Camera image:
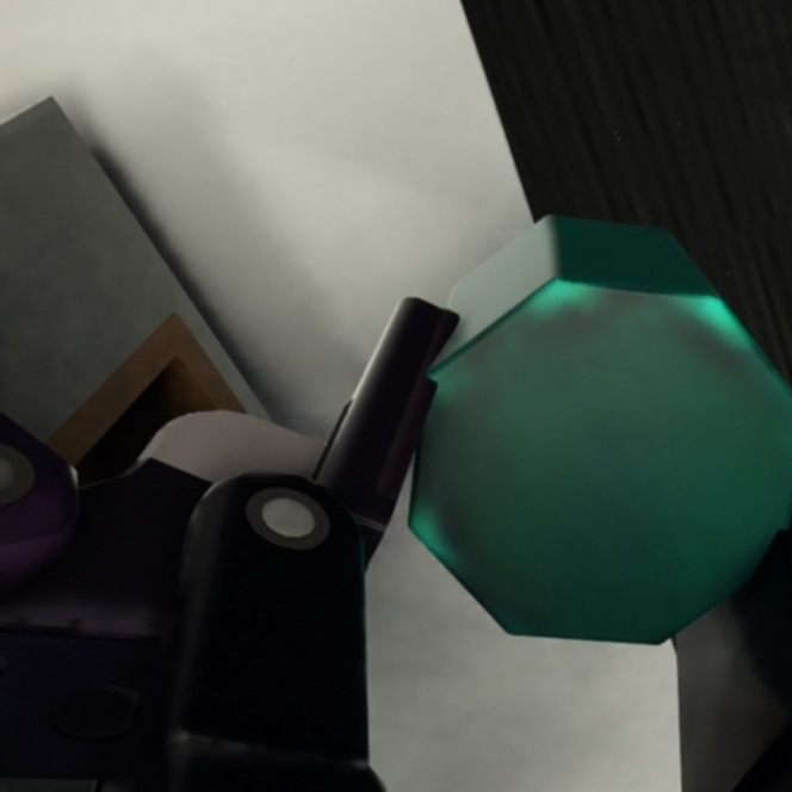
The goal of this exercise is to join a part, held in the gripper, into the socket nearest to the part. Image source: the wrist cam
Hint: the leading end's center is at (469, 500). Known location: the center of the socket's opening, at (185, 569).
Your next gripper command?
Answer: Swing the part's tail end 22° toward the bottom of the picture and 9° toward the viewer, pivoting on its leading end. Twist it 8° anticlockwise, as seen from its tail end. Shift the part 4.8 mm toward the viewer. Then slide it straight in.
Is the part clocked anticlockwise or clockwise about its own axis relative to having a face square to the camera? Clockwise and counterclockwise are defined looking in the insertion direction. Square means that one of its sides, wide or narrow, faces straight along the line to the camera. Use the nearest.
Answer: anticlockwise
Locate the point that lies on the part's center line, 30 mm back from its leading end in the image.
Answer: (674, 347)
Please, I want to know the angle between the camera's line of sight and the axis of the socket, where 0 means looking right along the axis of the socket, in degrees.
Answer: 48°
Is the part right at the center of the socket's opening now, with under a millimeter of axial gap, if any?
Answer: no
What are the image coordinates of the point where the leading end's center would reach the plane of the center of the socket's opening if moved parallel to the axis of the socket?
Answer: (212, 565)
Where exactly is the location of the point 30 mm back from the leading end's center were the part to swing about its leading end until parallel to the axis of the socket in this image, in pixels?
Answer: (711, 440)
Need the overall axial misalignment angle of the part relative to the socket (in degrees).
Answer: 23°
